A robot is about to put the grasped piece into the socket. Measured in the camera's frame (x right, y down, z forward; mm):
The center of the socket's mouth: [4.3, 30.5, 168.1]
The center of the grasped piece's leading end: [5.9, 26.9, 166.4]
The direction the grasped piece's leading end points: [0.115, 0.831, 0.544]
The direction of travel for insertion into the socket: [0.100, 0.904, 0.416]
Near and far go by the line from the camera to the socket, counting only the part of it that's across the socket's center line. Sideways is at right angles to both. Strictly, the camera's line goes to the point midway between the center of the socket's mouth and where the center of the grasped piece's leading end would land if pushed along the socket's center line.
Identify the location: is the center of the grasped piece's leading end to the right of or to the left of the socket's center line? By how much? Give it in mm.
Right, 2 mm

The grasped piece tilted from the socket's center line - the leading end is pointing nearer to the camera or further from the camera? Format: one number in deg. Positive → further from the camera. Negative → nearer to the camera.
+8

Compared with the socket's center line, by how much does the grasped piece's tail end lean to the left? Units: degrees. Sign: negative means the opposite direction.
+1
